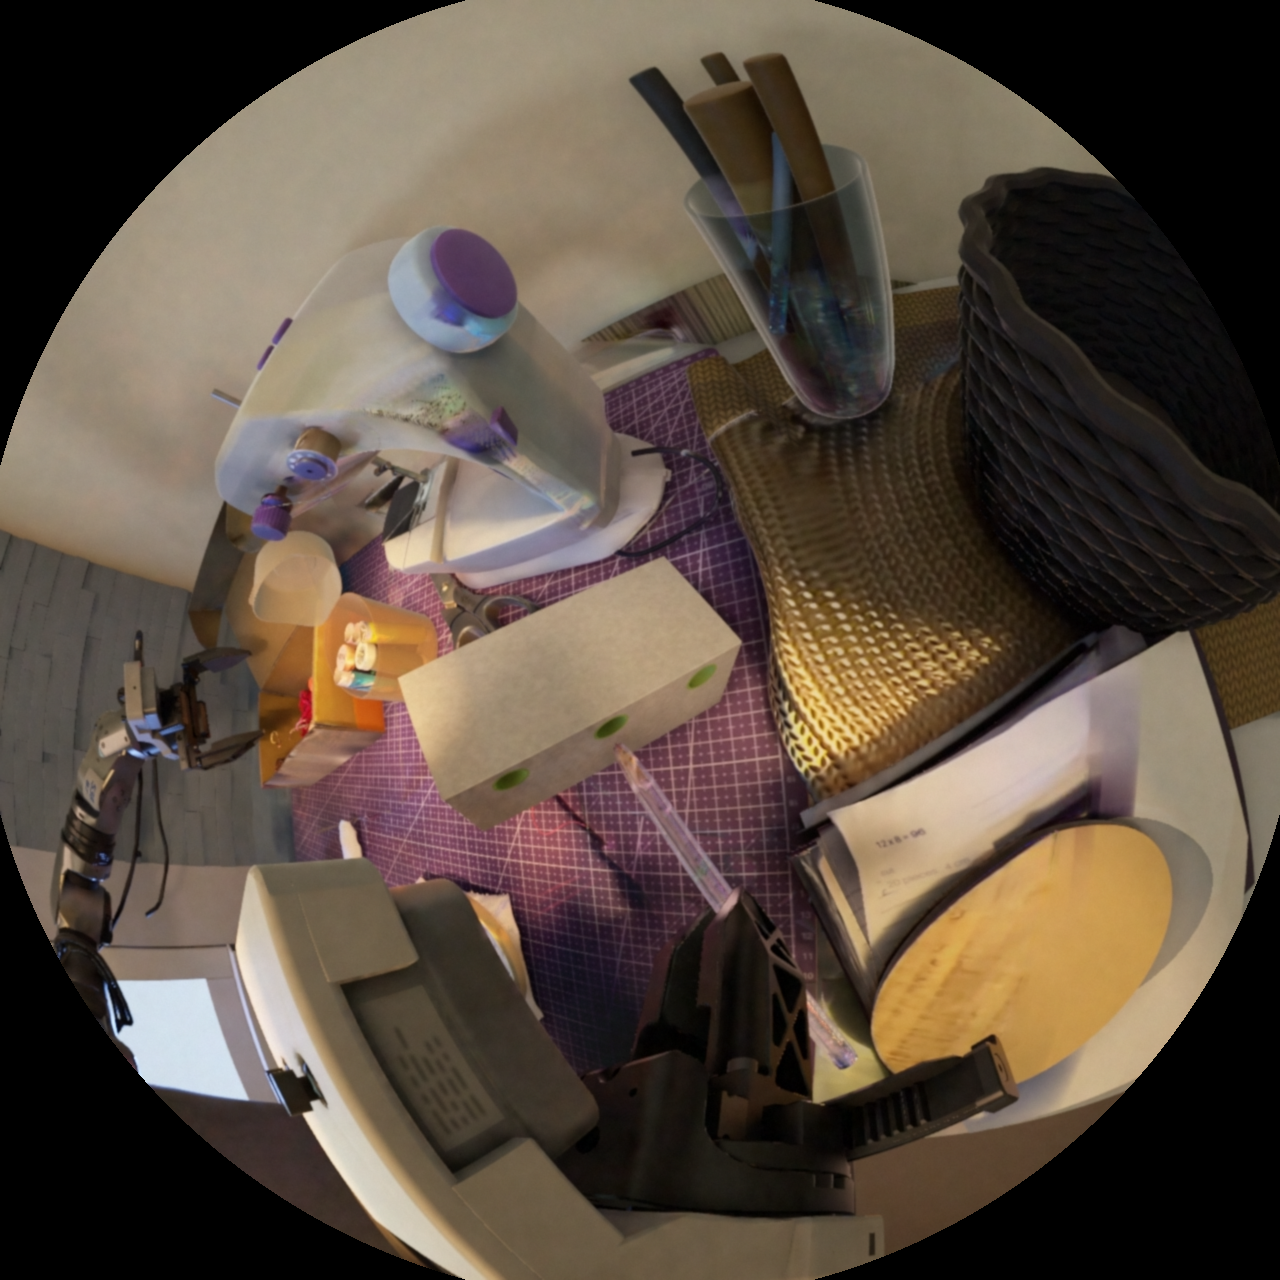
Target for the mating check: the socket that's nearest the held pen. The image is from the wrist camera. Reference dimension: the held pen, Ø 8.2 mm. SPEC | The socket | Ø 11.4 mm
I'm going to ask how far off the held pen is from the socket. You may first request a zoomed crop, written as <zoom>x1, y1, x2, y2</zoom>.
<zoom>540, 710, 680, 850</zoom>
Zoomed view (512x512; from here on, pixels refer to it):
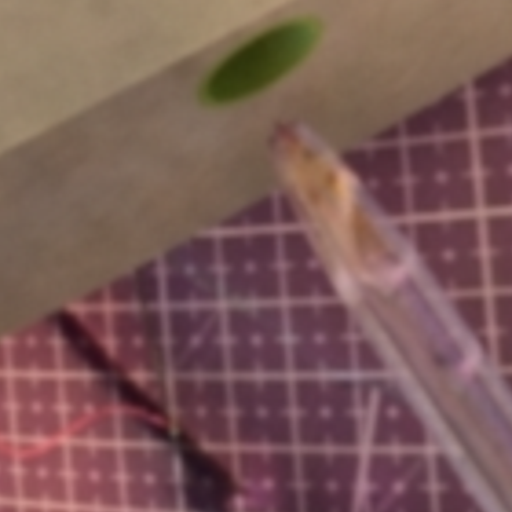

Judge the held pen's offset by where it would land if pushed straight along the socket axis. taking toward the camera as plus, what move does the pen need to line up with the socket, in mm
+10 mm

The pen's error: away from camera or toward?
Away from the camera.
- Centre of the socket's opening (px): (260, 63)
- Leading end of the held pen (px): (277, 122)
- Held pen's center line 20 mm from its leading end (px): (389, 291)
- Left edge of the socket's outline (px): (208, 96)
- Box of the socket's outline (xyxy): [206, 23, 314, 101]
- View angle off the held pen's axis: 71°
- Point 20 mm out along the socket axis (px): (377, 238)
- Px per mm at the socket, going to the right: 10.9
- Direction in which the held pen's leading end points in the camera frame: [-0.53, -0.70, 0.47]
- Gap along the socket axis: 2 mm
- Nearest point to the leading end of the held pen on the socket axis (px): (273, 82)
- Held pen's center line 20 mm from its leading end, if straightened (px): (389, 290)
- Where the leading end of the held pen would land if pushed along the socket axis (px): (265, 104)
